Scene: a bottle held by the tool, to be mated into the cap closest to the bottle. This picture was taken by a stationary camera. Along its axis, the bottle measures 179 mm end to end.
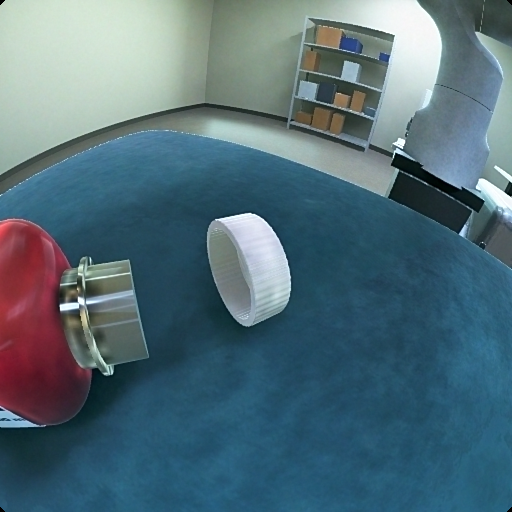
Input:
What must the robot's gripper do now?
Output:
Swing the bottle's rear end 7° down in the image and 3° away from the camera, pivoting on its leading end. Shift the bottle 1.6 mm up in the image and 1.3 mm toward the camera. Then guide it straight in.
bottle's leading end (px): [137, 308]
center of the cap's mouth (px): [227, 274]
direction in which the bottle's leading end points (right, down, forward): [0.87, -0.14, 0.47]
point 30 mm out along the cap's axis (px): [145, 301]
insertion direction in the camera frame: [0.86, -0.27, 0.44]
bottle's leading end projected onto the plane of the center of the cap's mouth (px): [227, 279]
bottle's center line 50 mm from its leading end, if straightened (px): [16, 346]
